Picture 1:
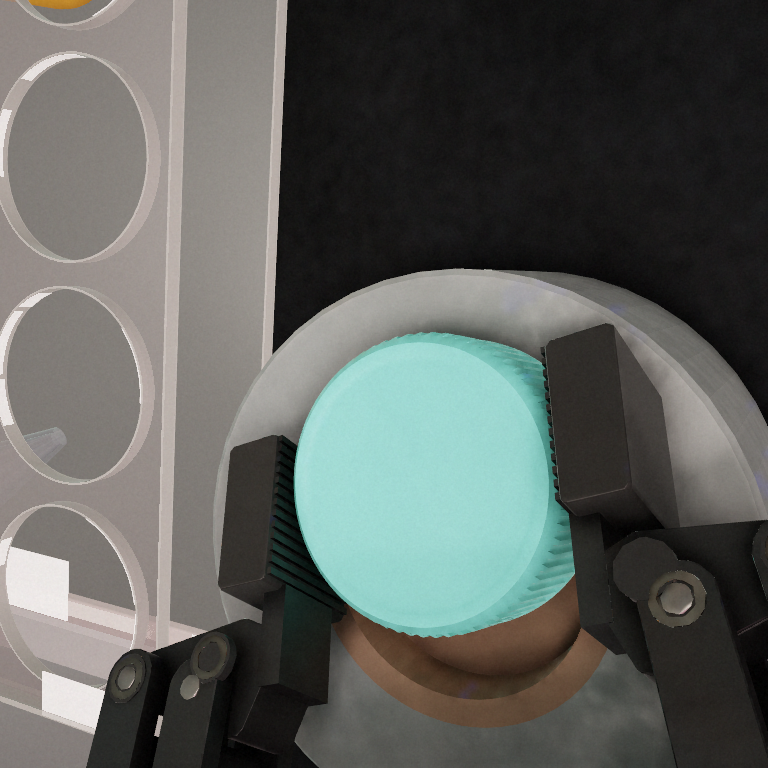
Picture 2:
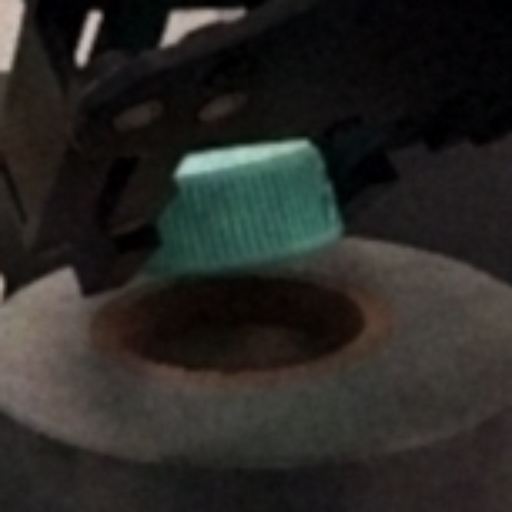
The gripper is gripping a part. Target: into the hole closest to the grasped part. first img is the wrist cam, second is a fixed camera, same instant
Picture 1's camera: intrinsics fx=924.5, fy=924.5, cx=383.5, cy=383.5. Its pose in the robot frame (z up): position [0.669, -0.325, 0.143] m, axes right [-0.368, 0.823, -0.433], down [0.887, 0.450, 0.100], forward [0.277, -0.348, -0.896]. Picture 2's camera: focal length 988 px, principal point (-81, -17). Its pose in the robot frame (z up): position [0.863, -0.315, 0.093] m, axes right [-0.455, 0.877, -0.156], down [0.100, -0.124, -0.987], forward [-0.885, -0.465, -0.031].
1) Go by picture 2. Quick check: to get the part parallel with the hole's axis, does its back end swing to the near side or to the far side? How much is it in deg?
9 deg to the near side
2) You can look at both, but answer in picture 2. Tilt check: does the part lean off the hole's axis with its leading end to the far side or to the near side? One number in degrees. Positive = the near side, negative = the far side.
9
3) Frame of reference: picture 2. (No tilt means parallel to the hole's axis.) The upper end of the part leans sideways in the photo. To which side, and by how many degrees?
Left, 5°
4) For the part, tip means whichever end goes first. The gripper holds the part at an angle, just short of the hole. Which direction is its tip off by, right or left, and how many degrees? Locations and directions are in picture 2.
Right, 5 degrees
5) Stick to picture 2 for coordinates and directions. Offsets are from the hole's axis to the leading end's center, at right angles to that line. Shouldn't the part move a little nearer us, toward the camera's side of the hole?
Yes
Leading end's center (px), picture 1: (464, 480)
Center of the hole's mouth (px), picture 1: (455, 569)
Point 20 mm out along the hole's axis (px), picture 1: (389, 619)
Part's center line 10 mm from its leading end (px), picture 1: (428, 482)
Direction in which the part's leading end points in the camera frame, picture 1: [0.48, 0.07, 0.87]
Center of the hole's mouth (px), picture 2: (234, 318)
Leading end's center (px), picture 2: (229, 247)
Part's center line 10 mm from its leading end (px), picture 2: (213, 184)
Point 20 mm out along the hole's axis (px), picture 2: (214, 183)
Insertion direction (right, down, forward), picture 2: [0.16, 0.99, 0.03]
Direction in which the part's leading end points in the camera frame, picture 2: [0.20, 0.97, -0.14]
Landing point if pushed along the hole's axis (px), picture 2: (234, 284)
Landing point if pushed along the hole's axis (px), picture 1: (480, 471)
